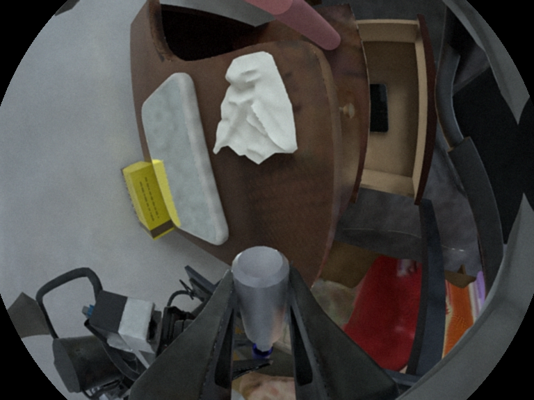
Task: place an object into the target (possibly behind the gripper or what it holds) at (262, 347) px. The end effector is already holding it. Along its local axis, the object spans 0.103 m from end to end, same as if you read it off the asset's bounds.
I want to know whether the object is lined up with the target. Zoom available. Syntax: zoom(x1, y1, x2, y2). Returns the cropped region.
zoom(210, 290, 310, 390)
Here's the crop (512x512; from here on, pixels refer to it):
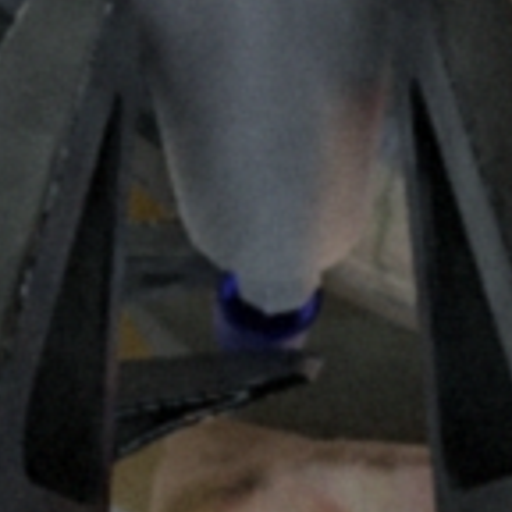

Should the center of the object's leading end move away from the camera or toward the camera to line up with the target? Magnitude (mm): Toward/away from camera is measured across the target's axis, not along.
Toward, 0.6 mm

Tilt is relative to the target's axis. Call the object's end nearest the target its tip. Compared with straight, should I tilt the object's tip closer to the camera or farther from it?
Farther from the camera.

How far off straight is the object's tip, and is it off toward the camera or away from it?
2.0°, toward the camera

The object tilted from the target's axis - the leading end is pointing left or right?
Right

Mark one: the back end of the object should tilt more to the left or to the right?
right
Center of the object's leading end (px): [277, 276]
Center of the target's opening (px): [269, 294]
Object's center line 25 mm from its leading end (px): [273, 219]
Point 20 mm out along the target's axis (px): [280, 262]
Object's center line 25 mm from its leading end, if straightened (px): [293, 230]
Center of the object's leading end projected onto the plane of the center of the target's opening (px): [271, 292]
